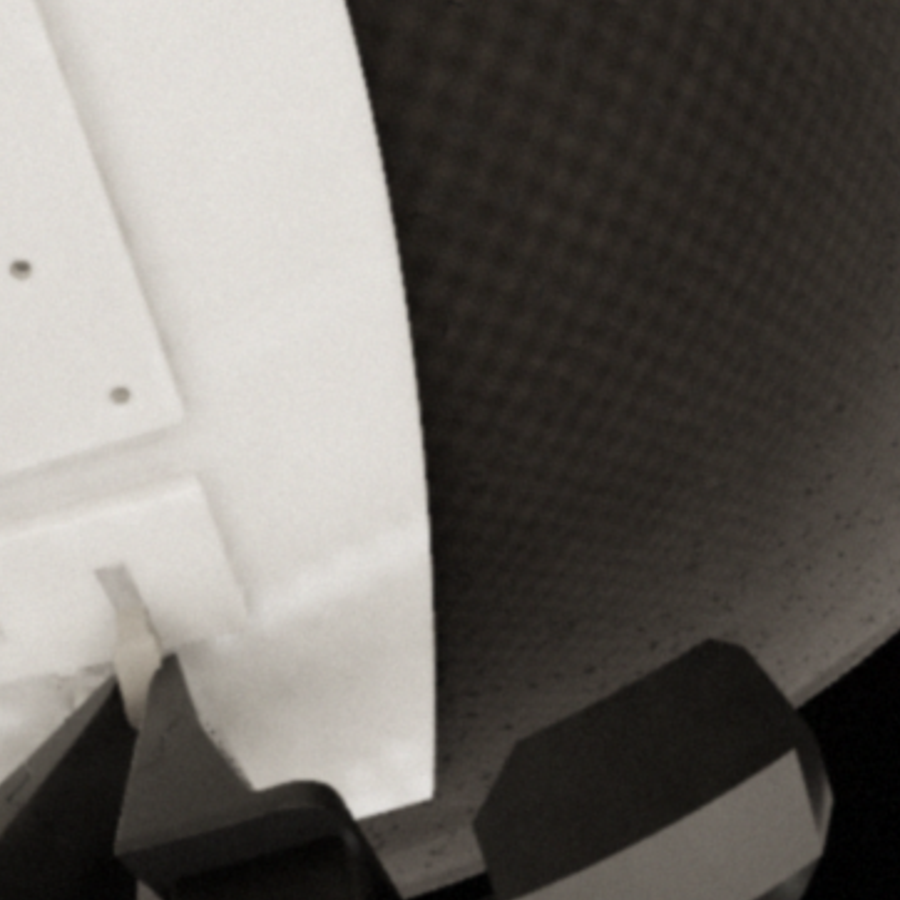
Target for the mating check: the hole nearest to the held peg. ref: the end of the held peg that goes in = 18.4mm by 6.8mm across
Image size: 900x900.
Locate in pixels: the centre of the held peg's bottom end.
(139, 627)
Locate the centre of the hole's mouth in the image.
(122, 593)
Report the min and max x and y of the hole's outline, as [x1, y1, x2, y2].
[92, 562, 150, 622]
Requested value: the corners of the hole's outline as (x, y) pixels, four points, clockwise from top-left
(92, 570), (124, 562), (150, 615), (120, 622)
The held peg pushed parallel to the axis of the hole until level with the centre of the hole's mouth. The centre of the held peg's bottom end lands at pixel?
(138, 614)
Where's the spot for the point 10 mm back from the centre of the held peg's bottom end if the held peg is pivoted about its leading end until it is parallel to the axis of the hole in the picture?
(141, 660)
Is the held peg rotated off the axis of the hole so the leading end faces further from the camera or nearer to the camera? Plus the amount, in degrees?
nearer, 7°
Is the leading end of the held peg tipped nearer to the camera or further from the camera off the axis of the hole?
nearer
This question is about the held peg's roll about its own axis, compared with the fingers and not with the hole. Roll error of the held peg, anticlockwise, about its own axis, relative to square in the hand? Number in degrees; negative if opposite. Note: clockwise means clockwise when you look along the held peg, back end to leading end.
-12
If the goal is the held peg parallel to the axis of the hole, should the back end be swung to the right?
no
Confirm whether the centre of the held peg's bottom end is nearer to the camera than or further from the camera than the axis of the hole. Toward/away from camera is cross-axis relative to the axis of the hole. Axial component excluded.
further
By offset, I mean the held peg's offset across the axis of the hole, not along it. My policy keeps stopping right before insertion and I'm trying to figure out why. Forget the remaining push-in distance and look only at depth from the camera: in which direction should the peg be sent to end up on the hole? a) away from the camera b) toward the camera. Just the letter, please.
b
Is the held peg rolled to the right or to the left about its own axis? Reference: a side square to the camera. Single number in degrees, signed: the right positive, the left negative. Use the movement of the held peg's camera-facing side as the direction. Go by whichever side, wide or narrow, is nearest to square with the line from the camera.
-11
